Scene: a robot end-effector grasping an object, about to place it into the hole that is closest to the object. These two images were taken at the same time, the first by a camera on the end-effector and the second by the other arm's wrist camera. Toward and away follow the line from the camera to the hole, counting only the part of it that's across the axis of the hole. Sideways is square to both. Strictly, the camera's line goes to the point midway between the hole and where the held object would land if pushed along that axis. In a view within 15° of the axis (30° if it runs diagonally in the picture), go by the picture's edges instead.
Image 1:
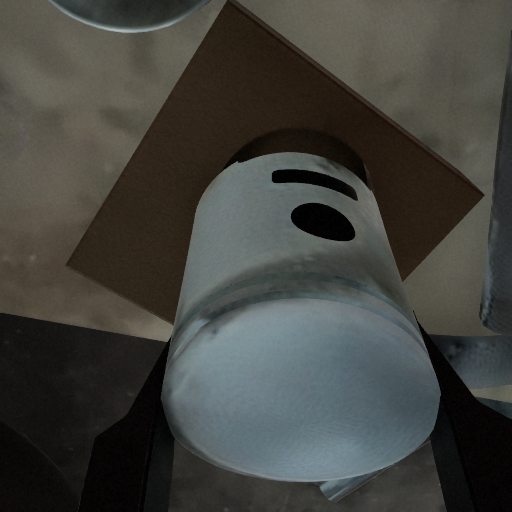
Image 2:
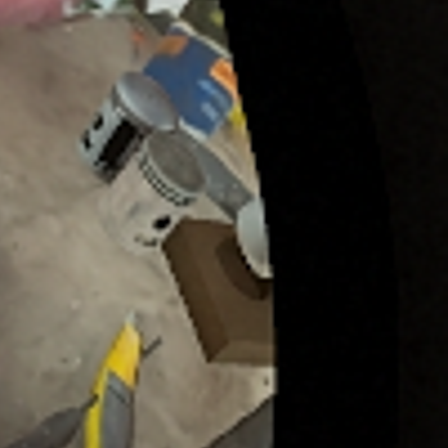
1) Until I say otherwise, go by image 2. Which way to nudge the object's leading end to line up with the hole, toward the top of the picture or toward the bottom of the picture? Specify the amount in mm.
down, 3 mm
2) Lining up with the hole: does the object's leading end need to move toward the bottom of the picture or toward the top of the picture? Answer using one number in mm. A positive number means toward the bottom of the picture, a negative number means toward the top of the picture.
3
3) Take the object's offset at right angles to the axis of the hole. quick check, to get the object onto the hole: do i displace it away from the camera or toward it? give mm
away from the camera, 4 mm
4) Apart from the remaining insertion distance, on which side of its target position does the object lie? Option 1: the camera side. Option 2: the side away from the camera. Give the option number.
1
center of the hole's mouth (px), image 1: (291, 210)
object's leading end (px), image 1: (284, 230)
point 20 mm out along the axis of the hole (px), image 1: (295, 234)
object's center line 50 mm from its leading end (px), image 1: (294, 354)
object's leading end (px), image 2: (258, 245)
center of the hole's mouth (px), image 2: (243, 267)
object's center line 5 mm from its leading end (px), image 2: (262, 241)
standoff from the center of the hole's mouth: 25 mm
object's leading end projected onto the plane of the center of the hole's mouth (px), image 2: (238, 266)
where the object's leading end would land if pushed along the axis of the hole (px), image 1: (280, 200)
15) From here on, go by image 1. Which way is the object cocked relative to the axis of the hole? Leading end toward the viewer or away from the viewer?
toward
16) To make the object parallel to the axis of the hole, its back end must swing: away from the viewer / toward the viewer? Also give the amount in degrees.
toward, 10 degrees
